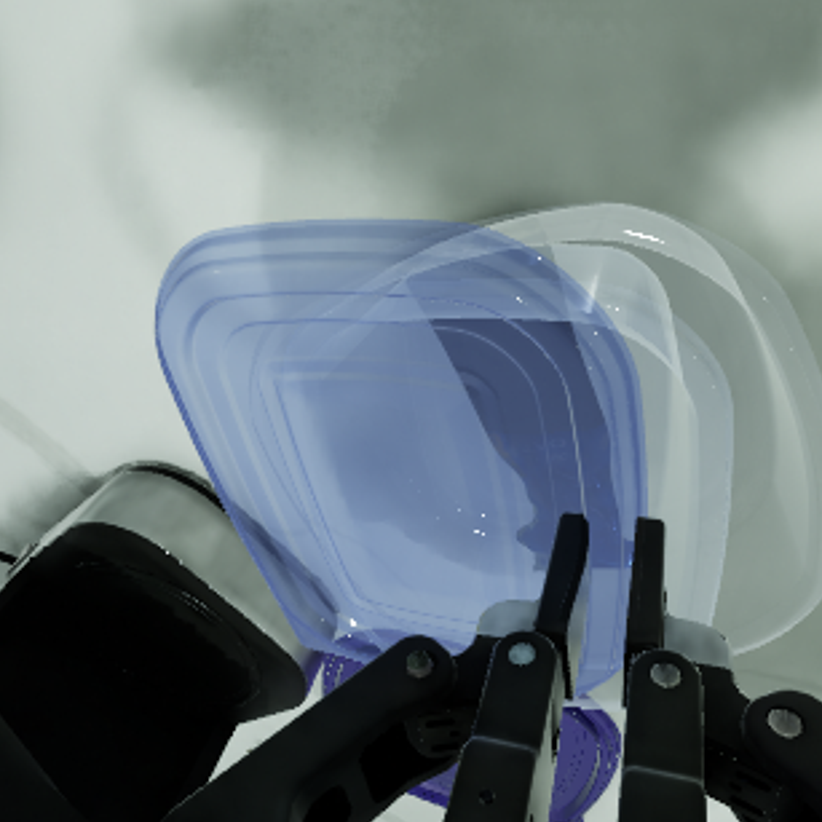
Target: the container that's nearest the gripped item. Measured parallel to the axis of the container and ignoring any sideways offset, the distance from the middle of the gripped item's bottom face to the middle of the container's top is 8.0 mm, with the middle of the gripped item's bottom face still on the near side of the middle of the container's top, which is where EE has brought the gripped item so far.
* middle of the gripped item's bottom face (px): x=407, y=510
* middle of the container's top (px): x=497, y=544
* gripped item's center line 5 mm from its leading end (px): x=400, y=524
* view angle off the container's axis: 48°
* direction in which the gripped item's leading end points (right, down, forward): [0.34, -0.67, 0.66]
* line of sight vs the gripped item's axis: 53°
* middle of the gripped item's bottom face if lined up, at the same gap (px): x=490, y=565
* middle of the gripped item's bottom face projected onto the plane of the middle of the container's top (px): x=416, y=491

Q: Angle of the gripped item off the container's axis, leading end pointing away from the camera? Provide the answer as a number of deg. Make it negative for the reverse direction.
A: -5

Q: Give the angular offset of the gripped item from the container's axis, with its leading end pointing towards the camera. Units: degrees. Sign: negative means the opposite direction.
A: 5

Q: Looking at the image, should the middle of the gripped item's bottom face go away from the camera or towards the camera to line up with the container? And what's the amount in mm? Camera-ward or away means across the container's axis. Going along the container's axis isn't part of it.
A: away, 9 mm

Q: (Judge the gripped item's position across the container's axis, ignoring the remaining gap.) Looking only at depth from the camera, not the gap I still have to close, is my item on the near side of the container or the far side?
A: It's on the near side.

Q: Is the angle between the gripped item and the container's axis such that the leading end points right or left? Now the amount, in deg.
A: right, 2°

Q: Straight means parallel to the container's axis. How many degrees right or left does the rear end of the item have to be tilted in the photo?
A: 2° right.
